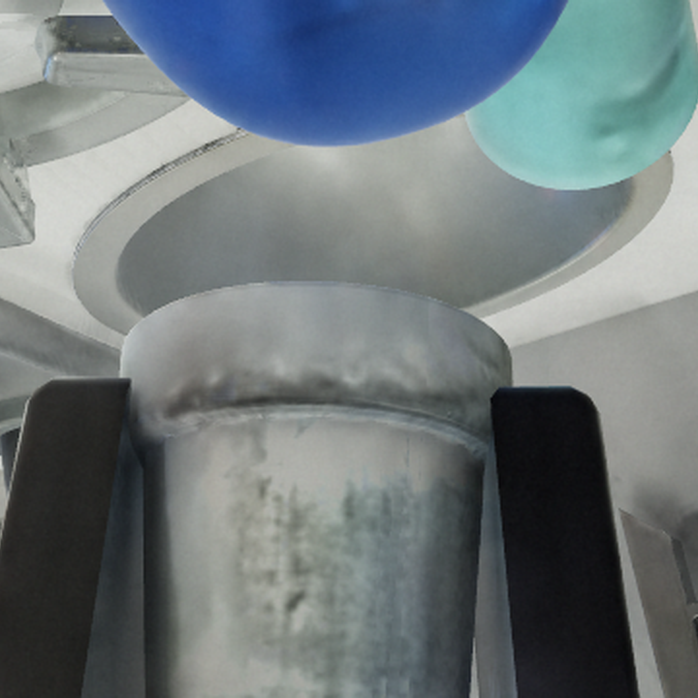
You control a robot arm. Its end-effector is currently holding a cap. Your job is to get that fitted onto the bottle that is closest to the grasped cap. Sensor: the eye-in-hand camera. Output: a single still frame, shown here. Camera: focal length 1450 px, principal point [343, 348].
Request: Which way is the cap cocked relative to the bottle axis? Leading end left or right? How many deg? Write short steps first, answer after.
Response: Leading end at [317, 359]
20 mm back along its center line: [308, 666]
If it were straight, that would be at [374, 663]
The difference has a component of 63.4 px left
At about 16.4 px/mm, that's 63.4 / 16.4 = 3.9 mm
Its rear end leans asin(3.9 / 20) = 11° that way, so its leading end points right
Answer: 11° right

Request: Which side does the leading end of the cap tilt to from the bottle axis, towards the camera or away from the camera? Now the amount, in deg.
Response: 4° away

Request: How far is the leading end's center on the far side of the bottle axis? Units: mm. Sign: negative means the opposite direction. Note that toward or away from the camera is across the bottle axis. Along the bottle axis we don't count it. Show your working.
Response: Leading end at [317, 359], bottle at [376, 85]
Gap along the axis ≈ 18.2 mm
Pushed straight on, it lands at [272, 116]
Its miss has a component of 9.5 px away from the camera
Scale that way ≈ 7.02 px/mm
Offset = 9.5 / 7.02 = 1.4 mm
Answer: 1.4

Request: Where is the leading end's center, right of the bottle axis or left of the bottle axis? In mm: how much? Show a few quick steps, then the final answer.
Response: Leading end at [317, 359], bottle at [376, 85]
Gap along the axis ≈ 18.2 mm
Pushed straight on, it lands at [272, 116]
Its miss has a component of 108.2 px left
Scale that way ≈ 14.43 px/mm
Offset = 108.2 / 14.43 = 7.5 mm
Answer: 7.5 mm left

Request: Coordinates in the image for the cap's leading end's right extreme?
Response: [512, 355]

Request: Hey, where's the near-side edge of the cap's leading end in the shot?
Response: [295, 277]

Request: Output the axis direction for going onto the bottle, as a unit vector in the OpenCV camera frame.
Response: [-0.18, -0.93, 0.33]

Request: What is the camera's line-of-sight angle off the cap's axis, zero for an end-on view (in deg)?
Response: 68

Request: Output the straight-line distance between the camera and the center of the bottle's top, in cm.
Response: 10.1 cm

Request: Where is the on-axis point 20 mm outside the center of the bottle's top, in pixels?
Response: [434, 355]

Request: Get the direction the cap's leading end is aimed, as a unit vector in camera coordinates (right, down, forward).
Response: [0.02, -0.93, 0.38]

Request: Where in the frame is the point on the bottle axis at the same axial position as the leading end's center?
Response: [428, 329]
